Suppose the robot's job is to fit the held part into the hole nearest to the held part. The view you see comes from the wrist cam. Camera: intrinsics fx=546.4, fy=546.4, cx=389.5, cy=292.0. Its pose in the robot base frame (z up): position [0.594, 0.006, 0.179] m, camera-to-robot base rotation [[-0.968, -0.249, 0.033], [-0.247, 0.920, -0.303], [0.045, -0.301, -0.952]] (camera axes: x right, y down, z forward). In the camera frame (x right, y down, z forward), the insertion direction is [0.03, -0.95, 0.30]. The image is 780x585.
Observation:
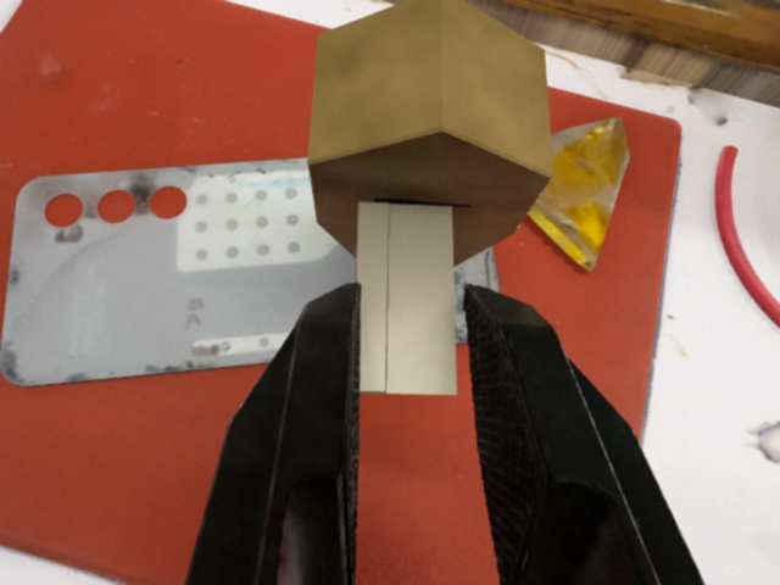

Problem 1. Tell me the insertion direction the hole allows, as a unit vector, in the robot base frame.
[0.22, -0.98, 0.00]
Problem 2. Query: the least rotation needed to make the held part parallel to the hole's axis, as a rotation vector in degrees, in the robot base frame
[-2, 0, -1]
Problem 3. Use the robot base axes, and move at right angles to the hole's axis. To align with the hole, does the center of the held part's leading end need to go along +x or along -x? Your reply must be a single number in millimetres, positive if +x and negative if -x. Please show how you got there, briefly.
Move right ≈ 3.8 mm, along [-0.97, -0.22, 0.08]
Move to the far side ≈ 3.3 mm, along [-0.08, -0.02, -1.00]
x: 3.8 × -0.97 + 3.3 × -0.08 = -4.0 mm
Answer: -4.0
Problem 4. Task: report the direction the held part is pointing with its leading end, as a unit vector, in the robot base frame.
[0.23, -0.97, -0.03]
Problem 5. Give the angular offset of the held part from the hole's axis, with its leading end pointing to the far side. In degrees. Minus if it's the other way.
+2
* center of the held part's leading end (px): [405, 204]
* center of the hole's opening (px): [423, 203]
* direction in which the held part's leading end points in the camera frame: [0.02, -0.94, 0.33]
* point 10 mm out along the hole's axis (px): [423, 247]
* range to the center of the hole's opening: 11.8 cm
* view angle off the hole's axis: 63°
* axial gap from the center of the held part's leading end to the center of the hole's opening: 1.9 mm
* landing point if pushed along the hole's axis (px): [405, 196]
